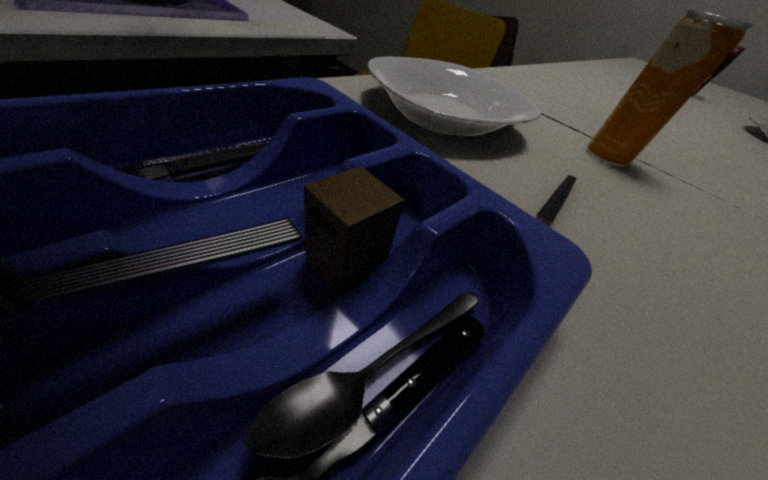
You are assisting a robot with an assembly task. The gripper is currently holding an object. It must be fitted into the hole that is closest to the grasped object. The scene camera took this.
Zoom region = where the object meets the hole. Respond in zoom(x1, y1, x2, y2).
zoom(180, 140, 390, 350)
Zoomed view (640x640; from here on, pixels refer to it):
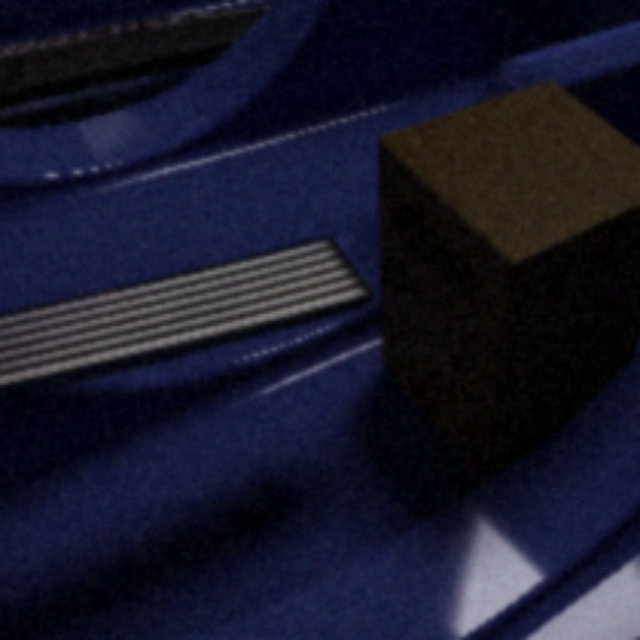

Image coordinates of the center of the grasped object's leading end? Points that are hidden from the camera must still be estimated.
[354, 267]

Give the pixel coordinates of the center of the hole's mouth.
[435, 251]

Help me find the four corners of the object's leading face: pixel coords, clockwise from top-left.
[333, 231], [377, 291], [376, 304], [332, 244]

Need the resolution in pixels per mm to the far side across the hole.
2.8

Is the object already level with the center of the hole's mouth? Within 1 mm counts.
No

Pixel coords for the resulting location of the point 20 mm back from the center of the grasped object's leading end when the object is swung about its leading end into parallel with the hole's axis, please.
[233, 318]

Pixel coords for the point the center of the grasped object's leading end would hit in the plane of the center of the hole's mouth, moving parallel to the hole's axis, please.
[407, 244]

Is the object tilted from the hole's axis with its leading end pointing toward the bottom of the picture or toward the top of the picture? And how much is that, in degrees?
8.3° down

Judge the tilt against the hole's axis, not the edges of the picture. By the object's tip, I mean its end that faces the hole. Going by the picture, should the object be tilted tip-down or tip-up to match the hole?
tip-up

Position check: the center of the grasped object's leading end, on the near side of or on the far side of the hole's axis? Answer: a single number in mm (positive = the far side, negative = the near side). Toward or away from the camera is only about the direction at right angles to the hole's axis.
8.4

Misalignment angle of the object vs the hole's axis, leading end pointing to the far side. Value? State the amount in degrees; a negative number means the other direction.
1.6

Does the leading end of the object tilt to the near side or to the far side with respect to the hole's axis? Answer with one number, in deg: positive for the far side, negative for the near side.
1.6
